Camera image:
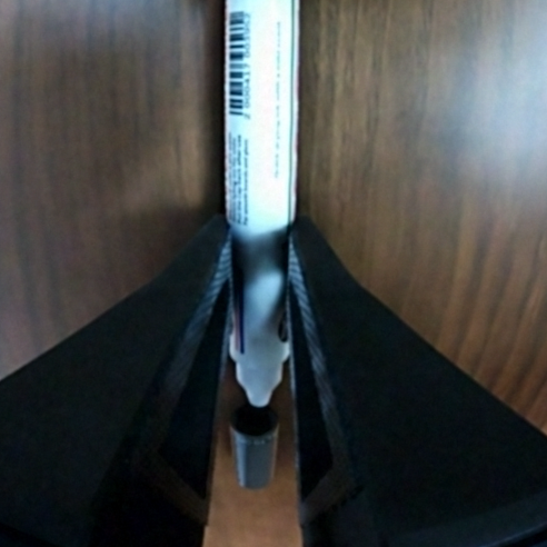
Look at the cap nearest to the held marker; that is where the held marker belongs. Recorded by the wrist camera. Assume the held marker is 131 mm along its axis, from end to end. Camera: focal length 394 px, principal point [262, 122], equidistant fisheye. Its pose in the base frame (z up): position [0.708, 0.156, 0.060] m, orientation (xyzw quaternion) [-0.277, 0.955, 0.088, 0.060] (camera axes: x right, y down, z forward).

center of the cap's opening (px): [254, 419]
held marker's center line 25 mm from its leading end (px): [259, 357]
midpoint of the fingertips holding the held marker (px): [261, 235]
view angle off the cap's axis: 38.8°
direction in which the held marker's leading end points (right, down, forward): [-0.01, 0.99, 0.13]
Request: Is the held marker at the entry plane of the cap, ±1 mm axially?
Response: no
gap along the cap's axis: 4 mm
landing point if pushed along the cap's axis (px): [259, 420]
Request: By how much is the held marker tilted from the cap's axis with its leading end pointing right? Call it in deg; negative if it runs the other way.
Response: 0.1
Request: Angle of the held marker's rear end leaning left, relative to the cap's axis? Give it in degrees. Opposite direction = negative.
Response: 0.1
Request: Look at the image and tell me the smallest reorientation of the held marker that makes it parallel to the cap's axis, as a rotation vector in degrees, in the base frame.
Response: [0, 0, 0]
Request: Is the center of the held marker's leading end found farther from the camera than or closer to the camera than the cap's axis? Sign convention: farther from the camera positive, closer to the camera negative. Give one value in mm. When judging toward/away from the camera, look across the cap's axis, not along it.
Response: 0
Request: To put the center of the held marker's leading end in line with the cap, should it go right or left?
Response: left
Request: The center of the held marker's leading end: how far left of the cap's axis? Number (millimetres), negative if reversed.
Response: -2
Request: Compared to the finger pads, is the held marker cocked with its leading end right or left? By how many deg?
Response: 0.0°
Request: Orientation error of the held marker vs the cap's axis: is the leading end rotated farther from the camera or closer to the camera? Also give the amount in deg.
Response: 0.6° closer
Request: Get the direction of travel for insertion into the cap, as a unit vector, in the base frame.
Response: [-0.52, 0.86, 0.00]
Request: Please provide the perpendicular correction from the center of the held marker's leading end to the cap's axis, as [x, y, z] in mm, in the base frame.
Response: [1.3, 0.8, -0.2]
